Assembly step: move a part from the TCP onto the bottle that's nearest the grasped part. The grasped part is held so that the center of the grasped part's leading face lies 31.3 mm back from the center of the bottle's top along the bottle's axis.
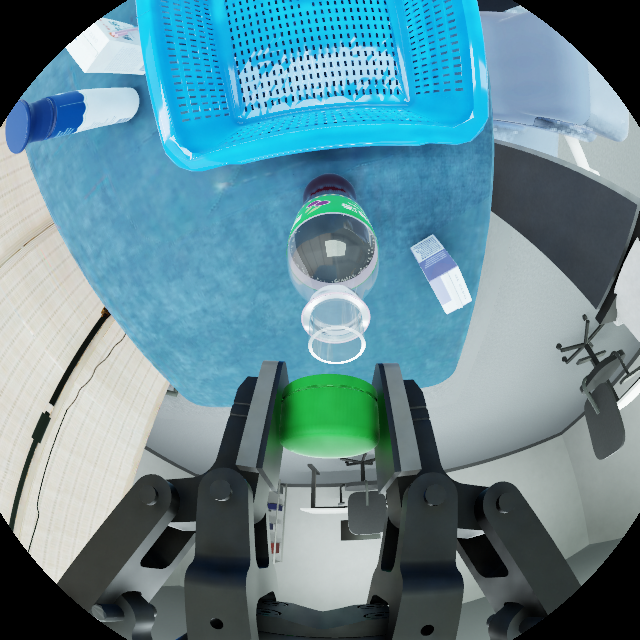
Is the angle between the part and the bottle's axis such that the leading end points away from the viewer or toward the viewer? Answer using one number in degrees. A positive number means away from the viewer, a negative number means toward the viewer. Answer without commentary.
-3

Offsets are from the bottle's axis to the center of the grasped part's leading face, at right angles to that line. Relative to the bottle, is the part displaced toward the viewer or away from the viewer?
Toward the viewer

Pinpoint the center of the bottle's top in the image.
(336, 346)

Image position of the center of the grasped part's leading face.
(329, 398)

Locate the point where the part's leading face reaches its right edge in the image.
(376, 397)

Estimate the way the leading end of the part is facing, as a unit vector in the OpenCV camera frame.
[0.03, -0.72, 0.69]

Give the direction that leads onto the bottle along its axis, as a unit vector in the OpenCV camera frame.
[0.02, -0.68, 0.73]

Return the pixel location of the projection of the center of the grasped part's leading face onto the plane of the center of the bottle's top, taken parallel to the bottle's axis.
(329, 329)

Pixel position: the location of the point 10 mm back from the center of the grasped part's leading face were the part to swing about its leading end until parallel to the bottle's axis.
(329, 426)
